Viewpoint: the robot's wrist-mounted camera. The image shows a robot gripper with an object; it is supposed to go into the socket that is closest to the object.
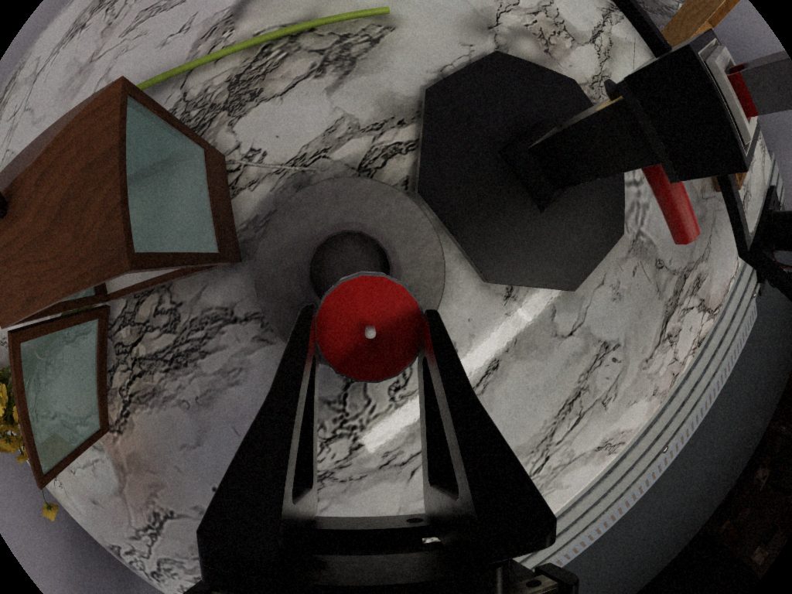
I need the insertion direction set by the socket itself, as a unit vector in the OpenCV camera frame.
[-0.14, -0.13, 0.98]

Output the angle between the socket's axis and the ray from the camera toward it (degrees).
3.1°

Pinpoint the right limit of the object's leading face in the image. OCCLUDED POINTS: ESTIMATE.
[419, 320]

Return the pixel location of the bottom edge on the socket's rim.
[350, 317]

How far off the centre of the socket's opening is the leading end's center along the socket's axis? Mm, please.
Hard to tell when looking along the axis: about 18 to 33 mm. A look from the side would help.

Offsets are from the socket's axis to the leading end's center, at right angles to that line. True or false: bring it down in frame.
False

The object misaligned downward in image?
Yes

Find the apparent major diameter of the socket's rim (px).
88 px

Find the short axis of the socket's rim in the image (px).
86 px

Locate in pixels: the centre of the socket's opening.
[349, 273]

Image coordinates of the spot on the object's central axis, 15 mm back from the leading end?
[370, 330]

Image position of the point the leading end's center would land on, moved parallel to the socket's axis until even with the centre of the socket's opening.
[365, 310]

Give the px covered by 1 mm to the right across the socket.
2.2

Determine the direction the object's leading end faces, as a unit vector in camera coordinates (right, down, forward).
[-0.12, -0.12, 0.99]

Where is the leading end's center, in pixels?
[368, 322]

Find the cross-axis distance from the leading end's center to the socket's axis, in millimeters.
18.3 mm
